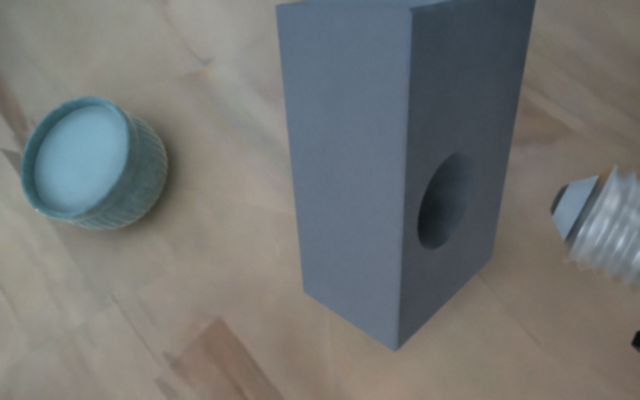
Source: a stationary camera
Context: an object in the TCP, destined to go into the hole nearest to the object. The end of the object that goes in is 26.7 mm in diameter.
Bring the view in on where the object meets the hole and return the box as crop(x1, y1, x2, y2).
crop(320, 0, 640, 320)
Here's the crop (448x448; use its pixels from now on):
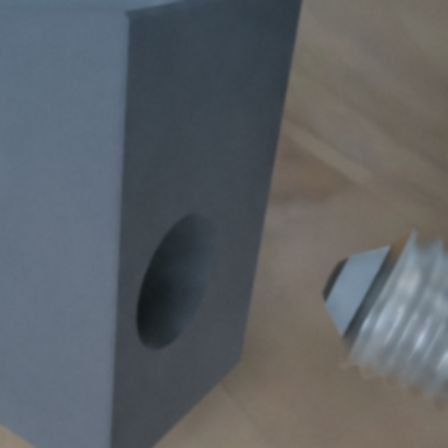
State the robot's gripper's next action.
Tilt the object's rear end 6° up in the image and 11° closer to the camera, pivoting on its leading end. Shift the object 9.4 mm down in the image and 4.5 mm closer to the camera. Then push it straight in.
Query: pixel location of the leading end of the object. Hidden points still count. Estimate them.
(328, 277)
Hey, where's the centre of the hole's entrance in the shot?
(177, 283)
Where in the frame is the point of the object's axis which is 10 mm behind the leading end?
(391, 302)
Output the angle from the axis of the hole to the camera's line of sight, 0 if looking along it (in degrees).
66
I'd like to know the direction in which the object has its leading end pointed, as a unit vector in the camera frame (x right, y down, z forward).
[-0.78, -0.42, 0.47]
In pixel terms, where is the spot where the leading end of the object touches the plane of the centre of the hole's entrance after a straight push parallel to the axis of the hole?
(203, 240)
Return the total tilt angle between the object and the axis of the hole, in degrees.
12
